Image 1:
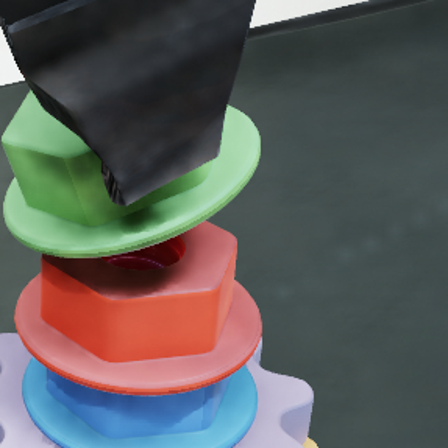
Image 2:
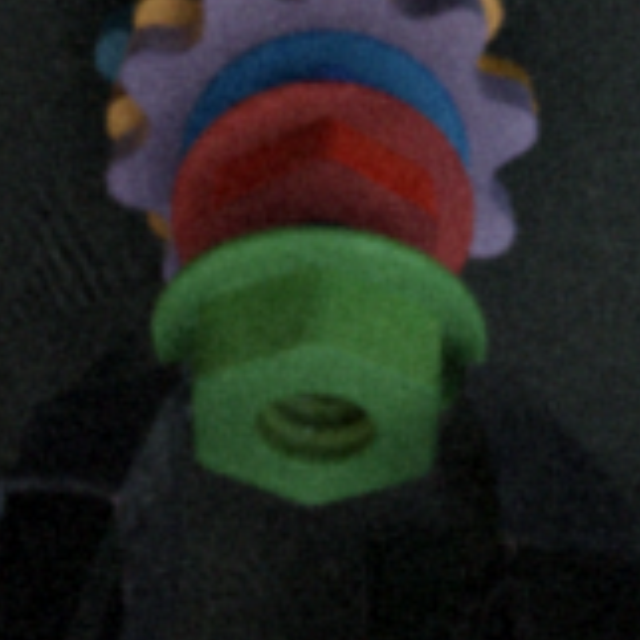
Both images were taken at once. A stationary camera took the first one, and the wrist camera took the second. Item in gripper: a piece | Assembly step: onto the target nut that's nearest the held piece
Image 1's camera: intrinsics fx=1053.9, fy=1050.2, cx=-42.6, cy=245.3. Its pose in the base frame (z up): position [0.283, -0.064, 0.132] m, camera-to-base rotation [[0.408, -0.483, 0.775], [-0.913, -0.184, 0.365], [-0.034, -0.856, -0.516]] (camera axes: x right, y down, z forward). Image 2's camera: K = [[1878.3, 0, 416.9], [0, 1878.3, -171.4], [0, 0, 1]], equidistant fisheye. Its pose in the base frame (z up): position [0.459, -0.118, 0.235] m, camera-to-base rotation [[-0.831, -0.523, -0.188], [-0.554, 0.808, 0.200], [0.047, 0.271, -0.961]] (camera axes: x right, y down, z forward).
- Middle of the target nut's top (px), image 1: [140, 244]
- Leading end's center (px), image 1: [130, 181]
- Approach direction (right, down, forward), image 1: [0.03, 0.86, 0.52]
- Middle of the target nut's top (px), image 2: [322, 271]
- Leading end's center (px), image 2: [319, 331]
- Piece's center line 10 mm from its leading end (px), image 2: [315, 407]
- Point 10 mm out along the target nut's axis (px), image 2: [323, 318]
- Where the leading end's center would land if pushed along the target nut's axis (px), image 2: [319, 285]
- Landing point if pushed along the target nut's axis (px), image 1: [126, 244]

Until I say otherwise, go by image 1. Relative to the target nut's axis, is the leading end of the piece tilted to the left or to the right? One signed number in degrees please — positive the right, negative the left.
19.5

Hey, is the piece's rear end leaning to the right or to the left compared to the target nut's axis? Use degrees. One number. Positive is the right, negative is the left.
-19.5

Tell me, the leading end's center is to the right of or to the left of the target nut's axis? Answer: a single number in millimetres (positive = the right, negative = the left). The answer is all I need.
-1.8

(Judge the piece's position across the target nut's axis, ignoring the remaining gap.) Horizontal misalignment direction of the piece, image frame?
left

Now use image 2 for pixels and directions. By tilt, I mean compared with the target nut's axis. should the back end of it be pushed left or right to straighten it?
right
